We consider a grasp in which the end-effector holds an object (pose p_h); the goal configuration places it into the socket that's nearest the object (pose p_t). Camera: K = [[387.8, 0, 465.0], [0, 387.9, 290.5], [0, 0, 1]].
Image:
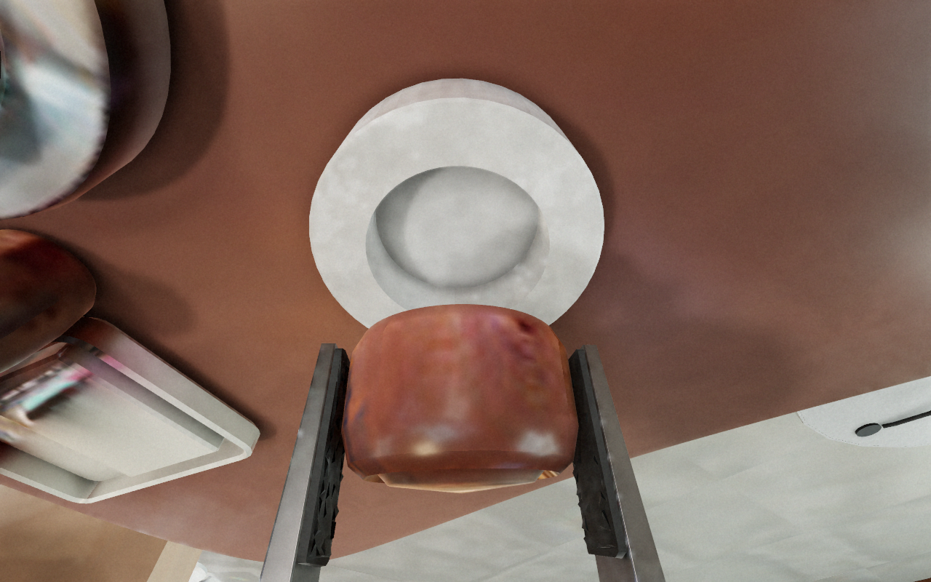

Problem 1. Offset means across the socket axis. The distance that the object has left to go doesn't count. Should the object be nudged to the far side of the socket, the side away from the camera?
No

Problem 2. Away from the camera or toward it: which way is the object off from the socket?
away

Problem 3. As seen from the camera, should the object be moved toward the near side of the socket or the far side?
near

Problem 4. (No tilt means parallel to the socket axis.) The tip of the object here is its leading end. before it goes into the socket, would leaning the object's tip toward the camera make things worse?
yes

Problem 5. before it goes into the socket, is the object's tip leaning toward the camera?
yes

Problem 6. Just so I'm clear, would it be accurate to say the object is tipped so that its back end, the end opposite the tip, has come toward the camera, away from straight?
No
